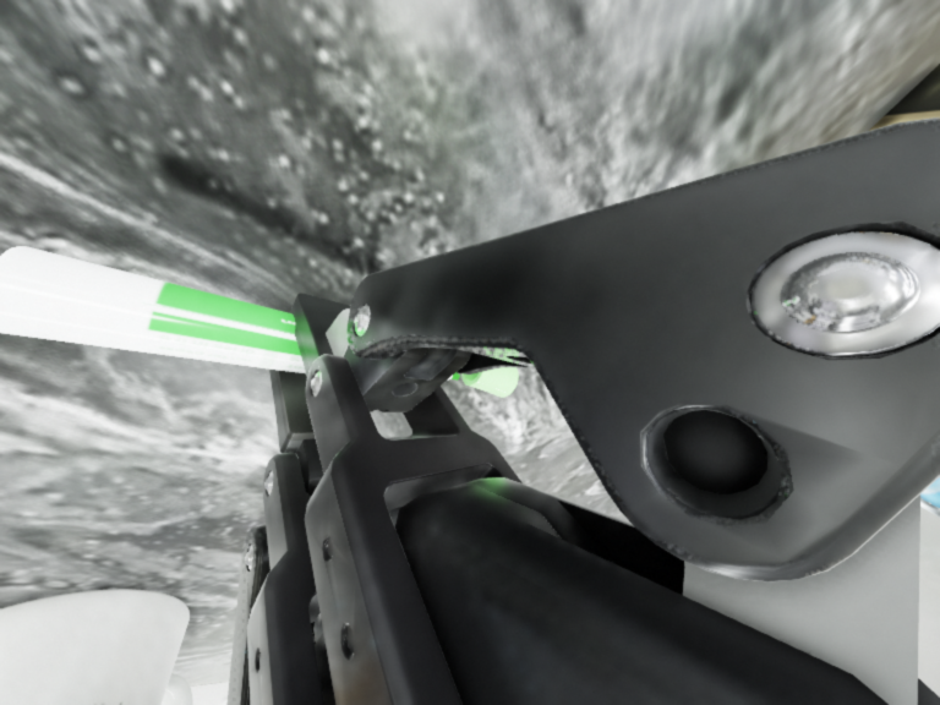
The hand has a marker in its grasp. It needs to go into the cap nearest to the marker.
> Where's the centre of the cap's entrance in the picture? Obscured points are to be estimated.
x=472, y=368
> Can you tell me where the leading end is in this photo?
x=457, y=376
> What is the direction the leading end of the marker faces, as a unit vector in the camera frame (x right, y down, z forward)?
[0.70, 0.20, 0.69]
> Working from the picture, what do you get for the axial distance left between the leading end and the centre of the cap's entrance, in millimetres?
5
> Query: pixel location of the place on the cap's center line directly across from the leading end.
x=463, y=364
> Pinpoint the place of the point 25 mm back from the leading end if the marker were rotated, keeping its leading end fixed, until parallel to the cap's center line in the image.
x=410, y=360
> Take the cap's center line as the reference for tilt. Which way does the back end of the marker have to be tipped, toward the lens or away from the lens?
Away from the lens
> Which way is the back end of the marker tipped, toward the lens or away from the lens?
Toward the lens
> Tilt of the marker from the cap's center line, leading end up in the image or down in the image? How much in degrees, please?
5° up
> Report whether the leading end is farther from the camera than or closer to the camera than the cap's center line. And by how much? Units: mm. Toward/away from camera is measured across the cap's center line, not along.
2 mm farther
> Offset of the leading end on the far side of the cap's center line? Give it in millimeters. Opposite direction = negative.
2
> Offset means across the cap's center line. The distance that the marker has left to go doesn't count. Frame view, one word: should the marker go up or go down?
up
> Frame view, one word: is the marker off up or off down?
down
